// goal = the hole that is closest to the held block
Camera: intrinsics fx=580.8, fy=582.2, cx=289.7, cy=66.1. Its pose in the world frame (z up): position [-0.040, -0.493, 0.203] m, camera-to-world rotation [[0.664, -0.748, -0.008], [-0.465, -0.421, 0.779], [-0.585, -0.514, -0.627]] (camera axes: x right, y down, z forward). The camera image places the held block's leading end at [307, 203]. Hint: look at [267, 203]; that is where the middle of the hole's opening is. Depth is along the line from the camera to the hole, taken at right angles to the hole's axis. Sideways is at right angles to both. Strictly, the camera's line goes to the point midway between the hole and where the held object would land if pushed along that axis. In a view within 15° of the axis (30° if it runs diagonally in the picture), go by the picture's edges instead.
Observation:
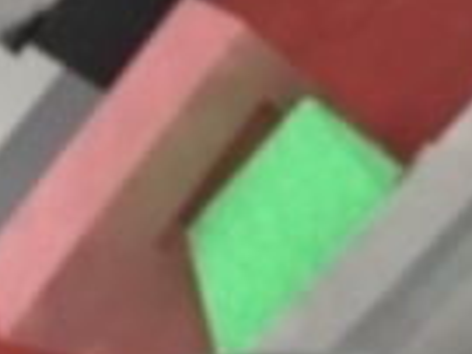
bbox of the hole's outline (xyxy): [151, 92, 361, 297]
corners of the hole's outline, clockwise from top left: [266, 92], [361, 168], [268, 297], [151, 246]
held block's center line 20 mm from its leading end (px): [329, 243]
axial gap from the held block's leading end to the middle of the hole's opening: 10.8 mm
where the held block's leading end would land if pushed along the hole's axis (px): [289, 188]
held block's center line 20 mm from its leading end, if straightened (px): [345, 237]
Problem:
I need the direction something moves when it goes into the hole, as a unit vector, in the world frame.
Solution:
[-0.13, 0.99, 0.00]
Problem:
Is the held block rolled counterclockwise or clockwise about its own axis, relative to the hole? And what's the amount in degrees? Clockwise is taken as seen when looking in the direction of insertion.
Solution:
counterclockwise, 2°
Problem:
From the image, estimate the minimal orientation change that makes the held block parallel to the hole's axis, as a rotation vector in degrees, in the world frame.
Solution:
[10, 1, 12]
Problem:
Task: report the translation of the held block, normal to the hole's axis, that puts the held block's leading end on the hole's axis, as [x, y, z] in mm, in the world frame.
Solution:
[-8.1, -1.1, 4.3]
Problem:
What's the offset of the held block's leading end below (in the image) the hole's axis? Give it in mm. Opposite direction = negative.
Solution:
-8.7
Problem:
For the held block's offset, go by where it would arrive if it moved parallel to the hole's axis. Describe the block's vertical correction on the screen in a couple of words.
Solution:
Move it down
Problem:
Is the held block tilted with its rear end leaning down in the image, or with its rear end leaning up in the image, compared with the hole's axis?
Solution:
down
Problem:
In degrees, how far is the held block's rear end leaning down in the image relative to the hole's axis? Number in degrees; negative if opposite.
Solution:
+13
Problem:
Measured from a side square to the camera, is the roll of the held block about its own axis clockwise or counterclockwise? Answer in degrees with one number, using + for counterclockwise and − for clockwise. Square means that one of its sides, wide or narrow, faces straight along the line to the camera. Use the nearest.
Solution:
+21
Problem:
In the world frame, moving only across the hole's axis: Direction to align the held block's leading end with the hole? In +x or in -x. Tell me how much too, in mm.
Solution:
-x, 8.1 mm
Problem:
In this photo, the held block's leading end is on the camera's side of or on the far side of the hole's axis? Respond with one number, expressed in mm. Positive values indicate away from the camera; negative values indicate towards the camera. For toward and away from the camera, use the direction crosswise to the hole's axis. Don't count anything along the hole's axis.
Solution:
+3.2
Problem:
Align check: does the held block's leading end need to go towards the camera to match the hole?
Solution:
yes
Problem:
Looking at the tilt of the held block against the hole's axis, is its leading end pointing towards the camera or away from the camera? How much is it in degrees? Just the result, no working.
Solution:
away, 9°
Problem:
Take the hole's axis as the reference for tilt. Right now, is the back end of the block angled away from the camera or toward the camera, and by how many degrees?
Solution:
Toward the camera, 9 degrees
